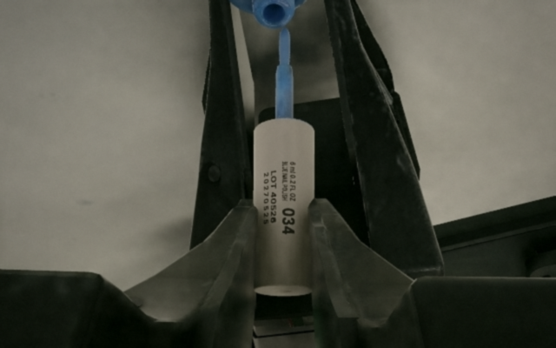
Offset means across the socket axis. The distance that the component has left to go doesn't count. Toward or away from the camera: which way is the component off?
Away from the camera
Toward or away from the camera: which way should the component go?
Toward the camera
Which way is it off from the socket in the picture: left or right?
Right
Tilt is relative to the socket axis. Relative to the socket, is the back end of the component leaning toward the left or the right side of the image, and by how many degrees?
Toward the left side, 4 degrees
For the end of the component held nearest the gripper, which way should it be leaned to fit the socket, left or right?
right
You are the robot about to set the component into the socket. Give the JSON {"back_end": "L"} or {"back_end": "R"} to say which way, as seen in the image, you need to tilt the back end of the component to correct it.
{"back_end": "R"}
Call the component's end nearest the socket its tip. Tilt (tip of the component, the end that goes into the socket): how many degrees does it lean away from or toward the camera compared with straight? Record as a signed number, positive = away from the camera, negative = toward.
-19°
